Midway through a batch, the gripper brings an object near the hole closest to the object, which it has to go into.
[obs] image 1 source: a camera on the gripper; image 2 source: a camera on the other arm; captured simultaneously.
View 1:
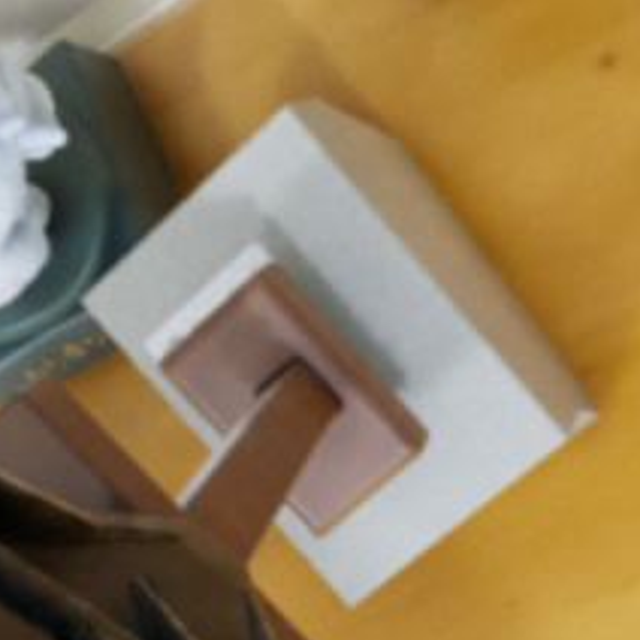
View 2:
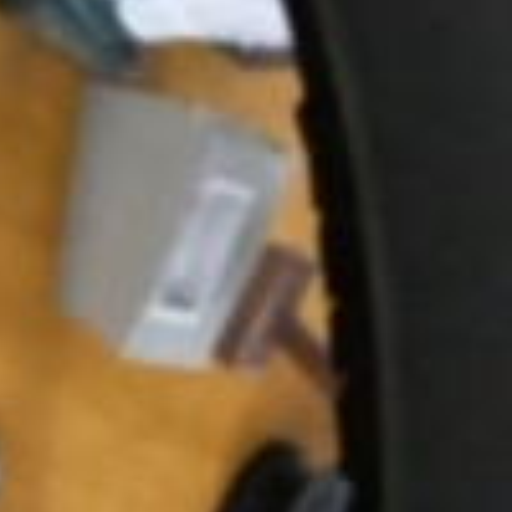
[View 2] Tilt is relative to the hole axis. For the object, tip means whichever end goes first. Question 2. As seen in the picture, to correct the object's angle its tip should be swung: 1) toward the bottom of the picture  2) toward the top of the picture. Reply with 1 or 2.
1

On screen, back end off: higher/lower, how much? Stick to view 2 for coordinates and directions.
Lower, 2°

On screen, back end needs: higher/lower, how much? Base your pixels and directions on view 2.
Higher, 2°

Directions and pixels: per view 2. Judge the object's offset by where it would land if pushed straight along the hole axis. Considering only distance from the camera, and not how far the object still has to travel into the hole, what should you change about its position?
Move it closer to the camera

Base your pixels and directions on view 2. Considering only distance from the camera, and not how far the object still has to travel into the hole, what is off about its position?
It is too far from the camera

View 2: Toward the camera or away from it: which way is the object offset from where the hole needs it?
Away

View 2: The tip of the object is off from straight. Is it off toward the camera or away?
toward

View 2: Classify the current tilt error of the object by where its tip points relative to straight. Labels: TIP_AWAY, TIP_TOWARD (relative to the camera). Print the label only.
TIP_TOWARD

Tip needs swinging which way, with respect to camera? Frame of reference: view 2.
Away from the camera.
